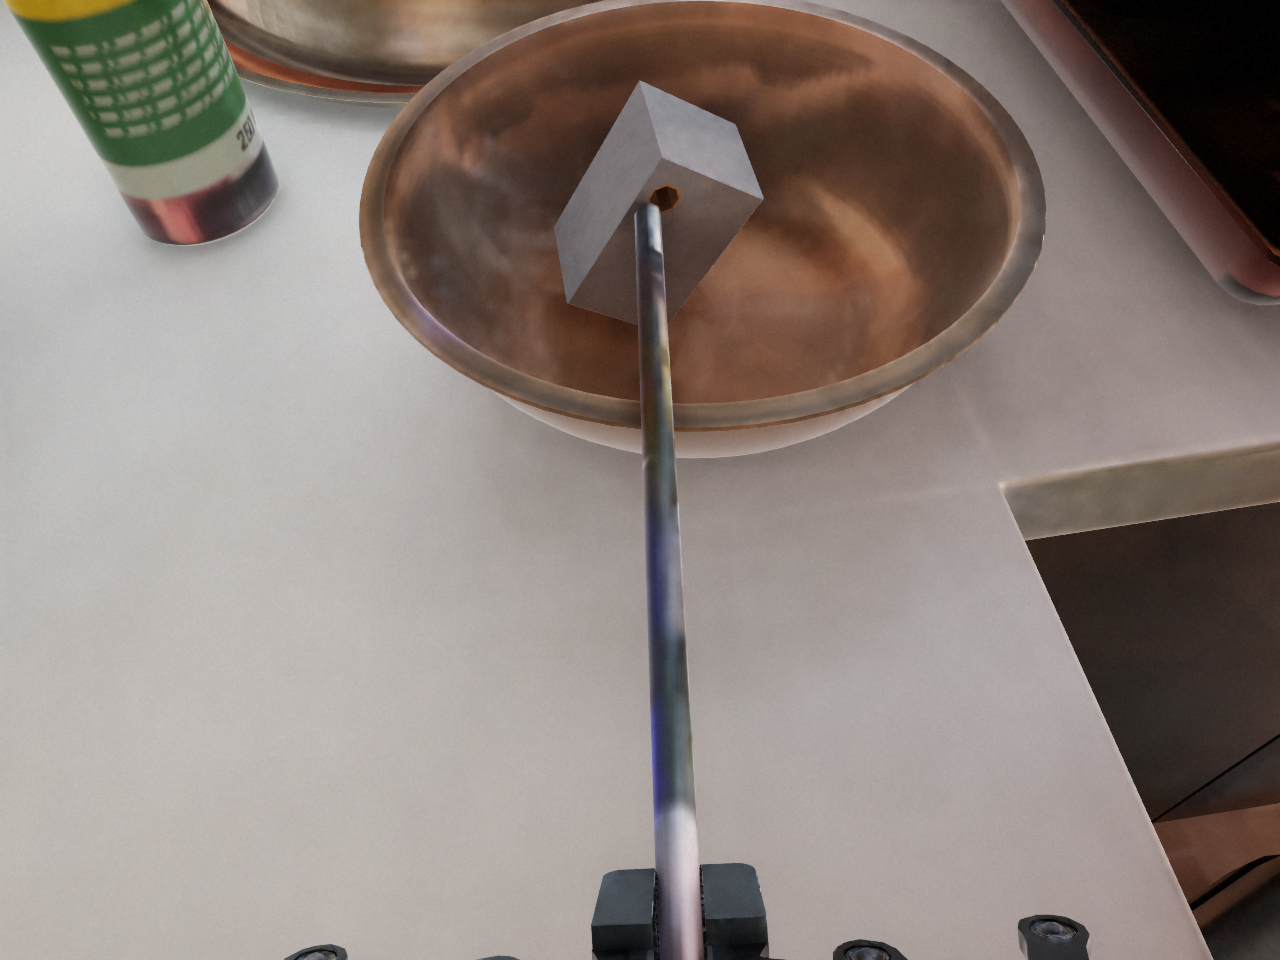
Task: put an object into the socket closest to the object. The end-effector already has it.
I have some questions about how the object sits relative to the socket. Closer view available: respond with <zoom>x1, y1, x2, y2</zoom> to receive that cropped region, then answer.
<zoom>560, 160, 700, 300</zoom>
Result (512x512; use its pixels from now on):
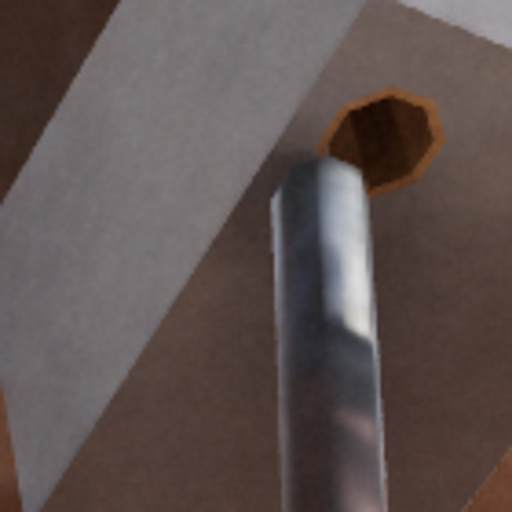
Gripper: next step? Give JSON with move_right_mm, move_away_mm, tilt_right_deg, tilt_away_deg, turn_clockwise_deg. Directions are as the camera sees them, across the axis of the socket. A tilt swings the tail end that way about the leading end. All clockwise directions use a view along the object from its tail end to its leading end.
{"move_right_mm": 6.0, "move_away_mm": -2.4, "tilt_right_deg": 5, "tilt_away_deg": 14, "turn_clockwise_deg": 0}
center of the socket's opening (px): [380, 143]
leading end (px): [320, 197]
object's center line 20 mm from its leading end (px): [325, 312]
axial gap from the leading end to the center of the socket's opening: 1.5 mm
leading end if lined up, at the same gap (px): [383, 154]
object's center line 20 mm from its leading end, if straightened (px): [361, 356]
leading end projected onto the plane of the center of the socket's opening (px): [317, 186]
